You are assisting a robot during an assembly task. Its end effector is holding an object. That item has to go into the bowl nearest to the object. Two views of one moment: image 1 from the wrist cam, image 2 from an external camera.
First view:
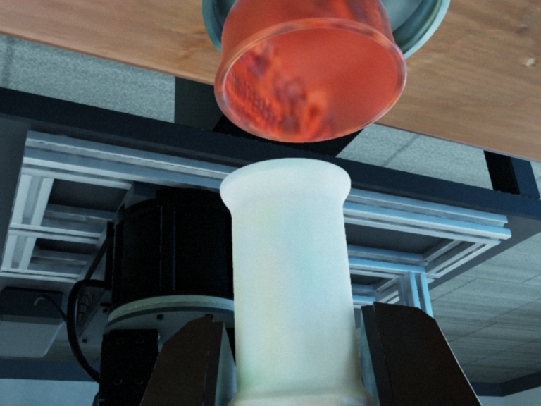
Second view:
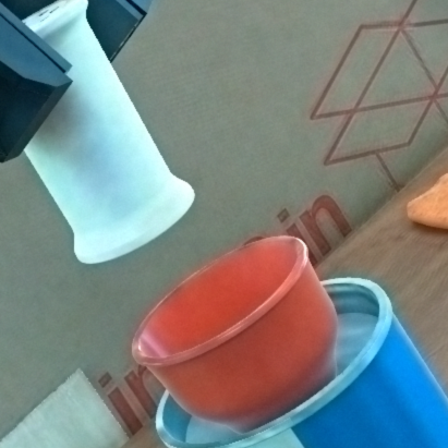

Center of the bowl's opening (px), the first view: [310, 91]
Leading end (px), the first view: [285, 185]
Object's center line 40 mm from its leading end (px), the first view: [297, 367]
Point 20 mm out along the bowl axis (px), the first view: [317, 161]
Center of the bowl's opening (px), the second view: [214, 296]
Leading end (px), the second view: [135, 225]
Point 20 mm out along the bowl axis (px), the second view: [167, 227]
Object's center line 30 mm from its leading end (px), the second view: [67, 108]
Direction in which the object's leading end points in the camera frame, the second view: [0.51, 0.80, 0.33]
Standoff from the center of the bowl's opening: 26.1 mm
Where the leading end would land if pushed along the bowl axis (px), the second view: [199, 317]
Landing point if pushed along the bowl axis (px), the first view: [278, 92]
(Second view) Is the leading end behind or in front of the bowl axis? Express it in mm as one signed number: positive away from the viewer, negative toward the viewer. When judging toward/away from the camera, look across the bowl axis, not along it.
-5.8
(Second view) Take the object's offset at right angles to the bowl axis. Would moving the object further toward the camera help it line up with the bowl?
No
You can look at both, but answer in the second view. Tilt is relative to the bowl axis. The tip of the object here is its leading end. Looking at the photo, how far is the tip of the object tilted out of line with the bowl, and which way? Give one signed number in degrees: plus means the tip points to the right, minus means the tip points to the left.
-4°
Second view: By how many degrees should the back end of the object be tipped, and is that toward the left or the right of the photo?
4°, toward the left.
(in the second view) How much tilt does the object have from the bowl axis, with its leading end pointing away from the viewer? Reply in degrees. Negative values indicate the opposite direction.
4
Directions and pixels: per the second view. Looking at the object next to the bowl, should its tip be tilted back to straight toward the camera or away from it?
Its tip should be tilted back toward the camera.
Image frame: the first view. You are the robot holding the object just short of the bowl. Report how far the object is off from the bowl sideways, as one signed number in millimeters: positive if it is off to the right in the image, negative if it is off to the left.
-8.0 mm
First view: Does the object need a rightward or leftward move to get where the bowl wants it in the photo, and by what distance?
Rightward, 8.0 mm
